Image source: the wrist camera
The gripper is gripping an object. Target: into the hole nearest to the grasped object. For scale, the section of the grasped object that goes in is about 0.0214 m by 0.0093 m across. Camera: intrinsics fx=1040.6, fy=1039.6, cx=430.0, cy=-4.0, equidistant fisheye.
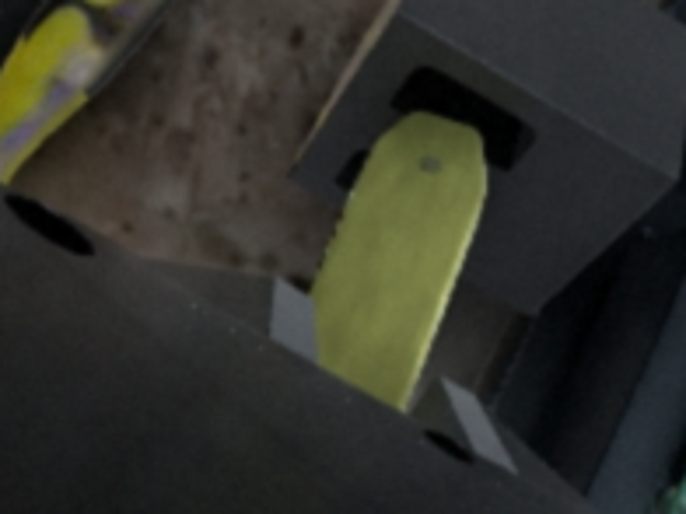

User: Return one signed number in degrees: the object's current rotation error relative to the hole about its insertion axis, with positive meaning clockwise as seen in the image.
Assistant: -19
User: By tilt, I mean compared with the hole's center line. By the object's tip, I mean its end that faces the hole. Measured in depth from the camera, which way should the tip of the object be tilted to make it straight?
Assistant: Away from the camera
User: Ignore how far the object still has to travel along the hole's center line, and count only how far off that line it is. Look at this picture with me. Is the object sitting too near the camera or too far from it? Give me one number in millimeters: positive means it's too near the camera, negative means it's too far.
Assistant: -2.2 mm
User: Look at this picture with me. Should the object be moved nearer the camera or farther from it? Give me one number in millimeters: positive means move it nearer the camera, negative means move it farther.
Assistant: +2.2 mm
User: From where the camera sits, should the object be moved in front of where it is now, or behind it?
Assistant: in front
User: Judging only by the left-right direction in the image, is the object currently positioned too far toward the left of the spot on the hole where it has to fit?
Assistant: Yes
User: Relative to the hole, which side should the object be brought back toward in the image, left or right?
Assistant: Right
